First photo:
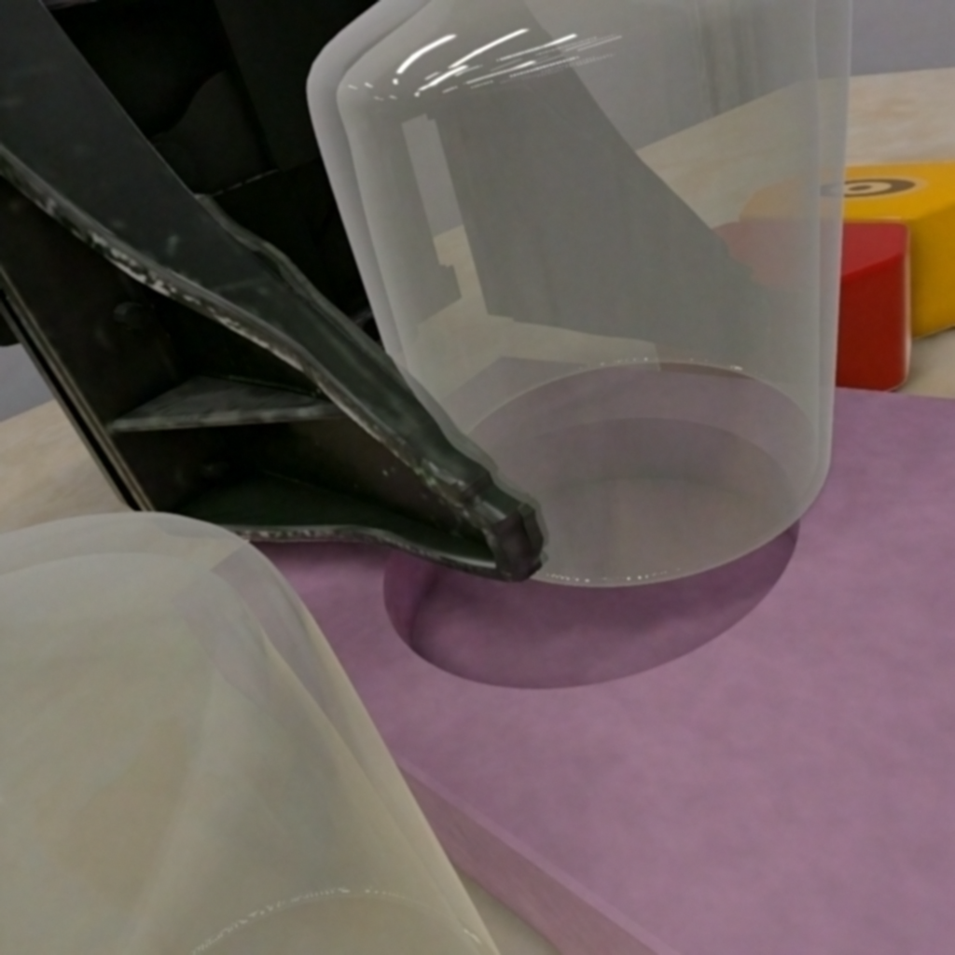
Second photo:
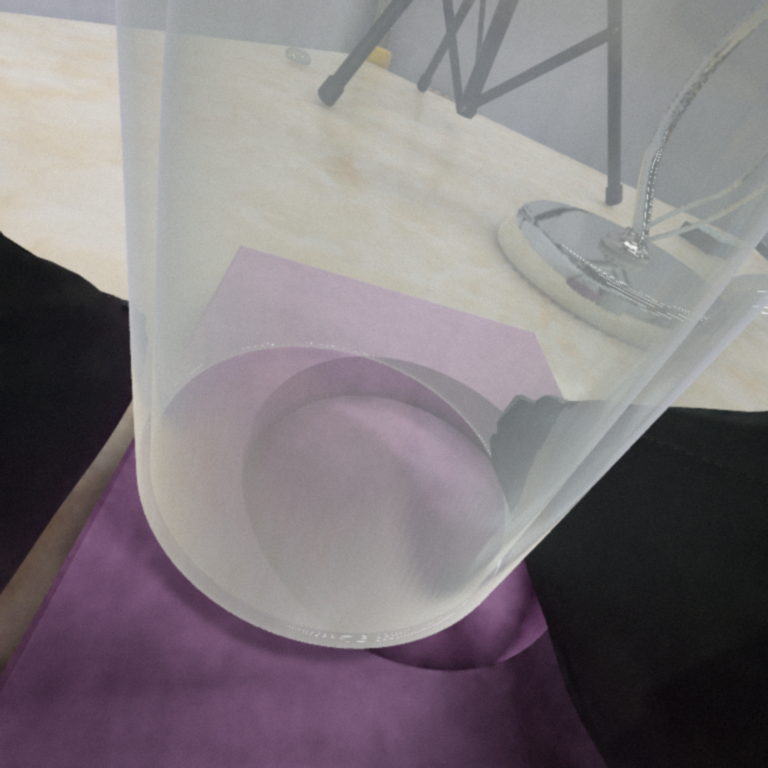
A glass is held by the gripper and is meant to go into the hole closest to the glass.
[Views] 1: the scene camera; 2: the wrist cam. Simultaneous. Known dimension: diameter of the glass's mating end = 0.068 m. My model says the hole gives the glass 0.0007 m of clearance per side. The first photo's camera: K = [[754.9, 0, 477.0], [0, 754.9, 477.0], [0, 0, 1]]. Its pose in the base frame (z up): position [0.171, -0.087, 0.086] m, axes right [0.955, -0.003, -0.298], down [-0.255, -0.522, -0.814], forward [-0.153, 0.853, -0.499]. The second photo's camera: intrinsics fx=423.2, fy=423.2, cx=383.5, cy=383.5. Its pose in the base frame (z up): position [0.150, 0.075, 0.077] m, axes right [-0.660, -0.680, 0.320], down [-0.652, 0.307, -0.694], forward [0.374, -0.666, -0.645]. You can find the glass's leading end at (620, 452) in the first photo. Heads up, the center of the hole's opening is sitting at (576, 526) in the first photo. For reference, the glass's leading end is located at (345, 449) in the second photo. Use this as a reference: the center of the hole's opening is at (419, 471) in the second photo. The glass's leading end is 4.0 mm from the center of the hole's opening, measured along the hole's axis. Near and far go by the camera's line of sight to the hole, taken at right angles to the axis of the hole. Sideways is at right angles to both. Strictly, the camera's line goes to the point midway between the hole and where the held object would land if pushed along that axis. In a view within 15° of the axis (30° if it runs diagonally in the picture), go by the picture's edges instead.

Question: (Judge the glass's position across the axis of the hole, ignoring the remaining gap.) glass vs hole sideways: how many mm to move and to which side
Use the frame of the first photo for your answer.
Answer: 10 mm, left
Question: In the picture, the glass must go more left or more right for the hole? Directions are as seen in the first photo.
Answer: More left
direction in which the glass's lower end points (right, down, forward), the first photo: [0.22, 0.80, 0.56]
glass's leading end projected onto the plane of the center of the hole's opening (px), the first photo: (624, 470)
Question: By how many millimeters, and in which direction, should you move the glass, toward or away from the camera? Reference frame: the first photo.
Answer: 13 mm toward the camera
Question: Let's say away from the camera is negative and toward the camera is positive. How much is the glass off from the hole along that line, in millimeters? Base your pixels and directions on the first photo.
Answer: -13 mm
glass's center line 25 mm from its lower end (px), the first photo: (602, 324)
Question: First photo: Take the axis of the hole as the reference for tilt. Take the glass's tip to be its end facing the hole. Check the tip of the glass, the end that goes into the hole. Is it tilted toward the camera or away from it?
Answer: Away from it
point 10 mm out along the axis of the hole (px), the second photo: (438, 441)
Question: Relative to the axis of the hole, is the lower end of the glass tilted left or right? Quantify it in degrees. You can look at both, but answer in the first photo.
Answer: 4 deg left
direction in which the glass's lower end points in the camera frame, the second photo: [-0.31, 0.76, 0.57]
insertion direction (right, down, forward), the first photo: [0.30, 0.81, 0.50]
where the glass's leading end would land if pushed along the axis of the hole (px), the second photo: (340, 461)
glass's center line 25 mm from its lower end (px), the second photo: (387, 340)
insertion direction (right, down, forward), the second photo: [-0.32, 0.69, 0.65]
